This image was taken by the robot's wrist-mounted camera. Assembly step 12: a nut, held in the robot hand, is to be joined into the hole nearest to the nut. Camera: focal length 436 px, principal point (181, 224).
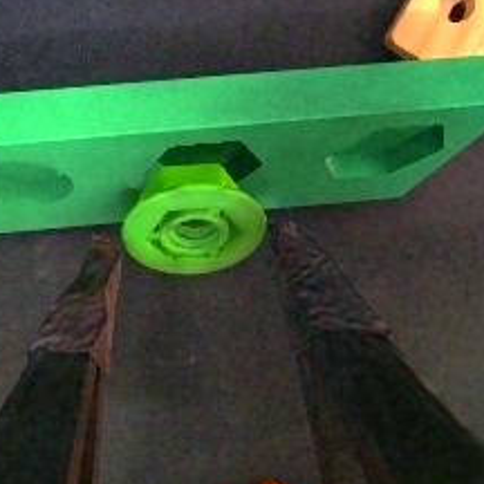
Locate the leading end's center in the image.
(190, 198)
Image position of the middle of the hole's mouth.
(202, 170)
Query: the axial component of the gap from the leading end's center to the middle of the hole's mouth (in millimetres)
7.6 mm
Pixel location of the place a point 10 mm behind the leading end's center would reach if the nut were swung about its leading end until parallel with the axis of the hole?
(194, 235)
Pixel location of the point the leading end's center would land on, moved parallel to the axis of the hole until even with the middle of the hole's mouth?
(187, 171)
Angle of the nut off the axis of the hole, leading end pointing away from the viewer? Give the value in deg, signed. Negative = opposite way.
20.3
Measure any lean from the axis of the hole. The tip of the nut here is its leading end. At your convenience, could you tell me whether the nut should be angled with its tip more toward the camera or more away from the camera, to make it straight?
Toward
